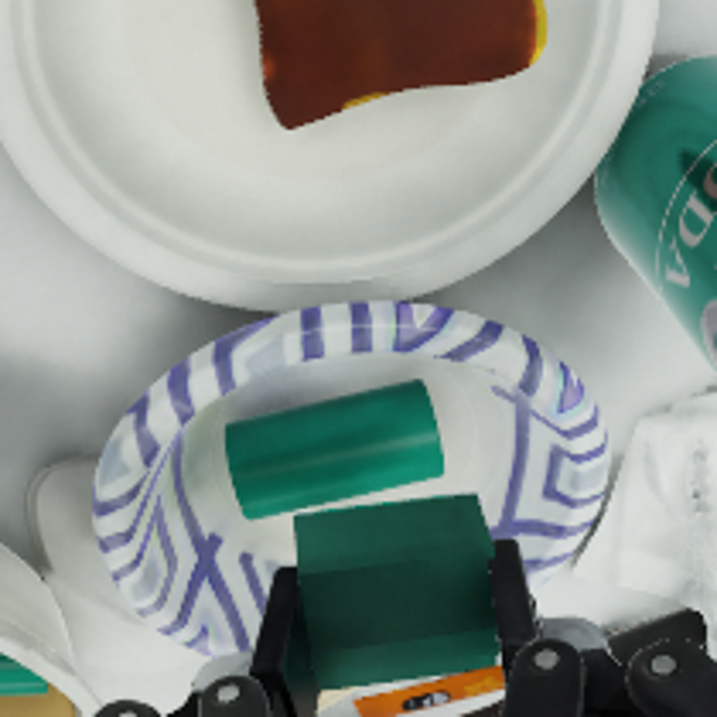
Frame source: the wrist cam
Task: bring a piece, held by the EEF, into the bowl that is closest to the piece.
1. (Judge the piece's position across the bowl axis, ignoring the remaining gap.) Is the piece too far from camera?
No

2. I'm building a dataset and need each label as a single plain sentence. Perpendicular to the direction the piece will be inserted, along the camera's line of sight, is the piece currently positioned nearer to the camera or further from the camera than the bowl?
It is positioned nearer to the camera.

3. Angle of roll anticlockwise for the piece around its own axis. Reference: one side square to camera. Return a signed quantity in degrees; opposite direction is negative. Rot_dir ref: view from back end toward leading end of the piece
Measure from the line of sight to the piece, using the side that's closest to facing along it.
-5.3

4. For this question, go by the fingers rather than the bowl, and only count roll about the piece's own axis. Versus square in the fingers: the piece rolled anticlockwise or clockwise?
clockwise

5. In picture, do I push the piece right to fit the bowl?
No

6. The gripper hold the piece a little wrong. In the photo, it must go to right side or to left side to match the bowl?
Left side

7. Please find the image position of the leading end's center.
[381, 525]

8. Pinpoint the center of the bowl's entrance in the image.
[362, 534]

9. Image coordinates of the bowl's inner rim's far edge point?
[387, 649]

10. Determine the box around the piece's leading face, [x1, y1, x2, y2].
[294, 487, 464, 560]

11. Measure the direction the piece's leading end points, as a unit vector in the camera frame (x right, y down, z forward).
[-0.14, -0.64, 0.75]

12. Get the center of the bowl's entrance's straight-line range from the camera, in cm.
22.3 cm

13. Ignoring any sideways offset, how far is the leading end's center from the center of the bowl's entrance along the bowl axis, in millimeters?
22.3 mm

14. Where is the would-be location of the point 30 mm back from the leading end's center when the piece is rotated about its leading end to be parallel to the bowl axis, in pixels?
[403, 627]

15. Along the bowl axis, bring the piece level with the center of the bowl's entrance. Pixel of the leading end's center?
[367, 461]
